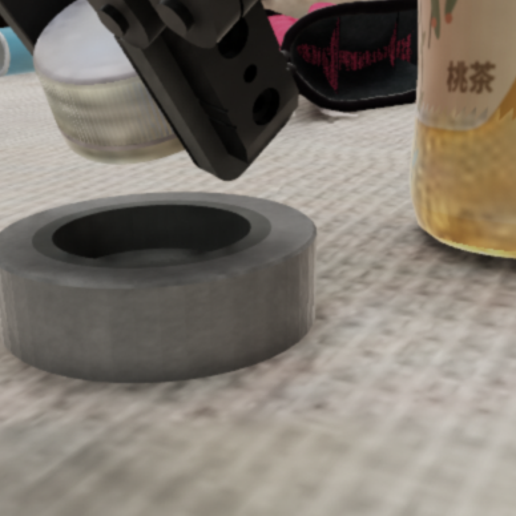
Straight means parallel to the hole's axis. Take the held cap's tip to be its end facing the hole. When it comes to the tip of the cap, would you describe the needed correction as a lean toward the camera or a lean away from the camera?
Toward

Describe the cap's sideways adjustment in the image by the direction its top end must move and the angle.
Right, 13°

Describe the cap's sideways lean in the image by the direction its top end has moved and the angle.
Left, 13°

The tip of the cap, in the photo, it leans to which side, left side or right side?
right

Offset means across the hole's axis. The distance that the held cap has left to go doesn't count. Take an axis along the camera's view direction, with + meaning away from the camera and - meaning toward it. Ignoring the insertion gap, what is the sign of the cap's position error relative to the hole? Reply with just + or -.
+

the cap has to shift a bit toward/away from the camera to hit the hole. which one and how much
toward, 3.6 mm

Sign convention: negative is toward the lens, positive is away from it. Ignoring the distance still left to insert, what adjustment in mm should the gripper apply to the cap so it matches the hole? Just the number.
-3.6

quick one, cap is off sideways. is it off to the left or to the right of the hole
to the right
